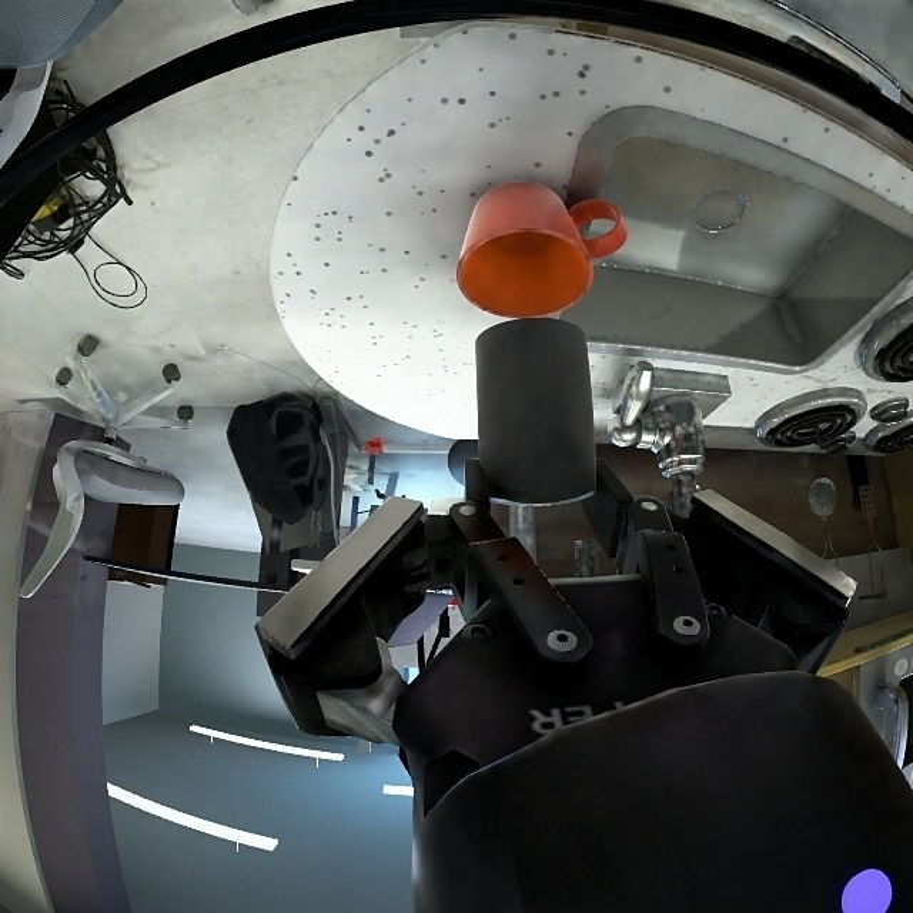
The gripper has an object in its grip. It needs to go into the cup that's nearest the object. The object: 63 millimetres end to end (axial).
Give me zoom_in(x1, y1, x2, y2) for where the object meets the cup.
zoom_in(310, 150, 710, 550)
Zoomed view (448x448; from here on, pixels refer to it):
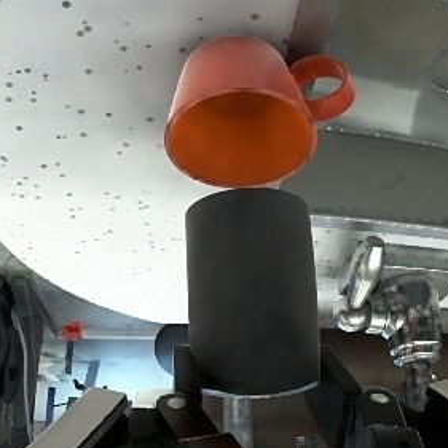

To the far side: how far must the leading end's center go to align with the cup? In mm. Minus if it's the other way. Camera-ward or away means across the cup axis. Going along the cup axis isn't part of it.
-0.7

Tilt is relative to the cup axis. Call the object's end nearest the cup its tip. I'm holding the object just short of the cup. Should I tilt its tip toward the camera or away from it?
Away from the camera.

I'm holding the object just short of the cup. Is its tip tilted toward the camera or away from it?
Toward the camera.

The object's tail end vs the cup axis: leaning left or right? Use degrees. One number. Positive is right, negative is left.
+1

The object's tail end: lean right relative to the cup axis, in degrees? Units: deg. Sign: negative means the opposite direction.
+1

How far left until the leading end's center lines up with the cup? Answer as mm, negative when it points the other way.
+0.1

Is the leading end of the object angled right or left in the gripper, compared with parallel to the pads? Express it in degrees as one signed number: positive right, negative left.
-1

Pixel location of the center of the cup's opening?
[241, 144]

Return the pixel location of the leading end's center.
[246, 213]

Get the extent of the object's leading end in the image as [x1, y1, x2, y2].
[184, 186, 308, 235]

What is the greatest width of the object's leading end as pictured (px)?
125 px

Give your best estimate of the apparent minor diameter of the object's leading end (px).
48 px

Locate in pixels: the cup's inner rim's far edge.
[244, 186]

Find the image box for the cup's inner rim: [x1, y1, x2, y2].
[170, 92, 311, 186]

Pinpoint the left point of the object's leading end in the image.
[185, 217]

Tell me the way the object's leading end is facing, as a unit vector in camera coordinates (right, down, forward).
[-0.02, -0.99, 0.15]

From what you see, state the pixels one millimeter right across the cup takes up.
2.6

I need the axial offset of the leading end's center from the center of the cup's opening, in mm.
31.9 mm

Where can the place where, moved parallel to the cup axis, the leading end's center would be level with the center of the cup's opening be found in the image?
[241, 145]

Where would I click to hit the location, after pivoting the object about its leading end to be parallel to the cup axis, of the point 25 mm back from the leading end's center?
[250, 277]

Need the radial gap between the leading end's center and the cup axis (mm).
0.7 mm
